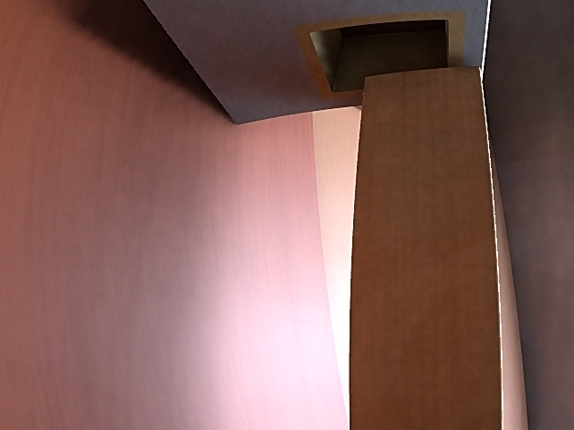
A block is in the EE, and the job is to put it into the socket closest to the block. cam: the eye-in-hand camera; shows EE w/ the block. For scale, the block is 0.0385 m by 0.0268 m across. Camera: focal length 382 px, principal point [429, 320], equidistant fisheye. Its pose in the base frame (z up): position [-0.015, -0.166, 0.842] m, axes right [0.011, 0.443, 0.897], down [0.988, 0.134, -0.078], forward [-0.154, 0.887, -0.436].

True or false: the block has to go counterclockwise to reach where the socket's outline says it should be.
False.
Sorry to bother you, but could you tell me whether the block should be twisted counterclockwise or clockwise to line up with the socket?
Clockwise
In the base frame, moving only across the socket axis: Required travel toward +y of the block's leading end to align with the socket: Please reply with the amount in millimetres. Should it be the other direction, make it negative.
-22
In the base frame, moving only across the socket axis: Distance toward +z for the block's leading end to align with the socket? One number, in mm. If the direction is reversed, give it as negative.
-4
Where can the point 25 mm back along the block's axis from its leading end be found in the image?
[427, 149]
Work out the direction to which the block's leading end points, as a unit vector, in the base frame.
[-1.00, -0.01, 0.00]
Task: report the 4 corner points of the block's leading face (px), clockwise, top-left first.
[364, 76], [479, 65], [480, 113], [382, 121]
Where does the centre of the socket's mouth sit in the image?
[383, 57]
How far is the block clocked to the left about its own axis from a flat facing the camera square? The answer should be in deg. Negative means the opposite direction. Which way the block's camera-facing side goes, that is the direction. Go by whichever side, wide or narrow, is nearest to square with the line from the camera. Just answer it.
7
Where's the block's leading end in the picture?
[426, 94]
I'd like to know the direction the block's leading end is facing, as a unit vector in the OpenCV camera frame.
[-0.01, -0.99, 0.15]
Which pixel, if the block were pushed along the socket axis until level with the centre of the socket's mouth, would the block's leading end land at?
[426, 91]
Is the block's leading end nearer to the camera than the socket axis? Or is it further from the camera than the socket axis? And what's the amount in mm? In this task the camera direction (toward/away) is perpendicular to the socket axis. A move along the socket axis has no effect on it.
Further, 17 mm
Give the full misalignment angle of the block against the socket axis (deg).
0°
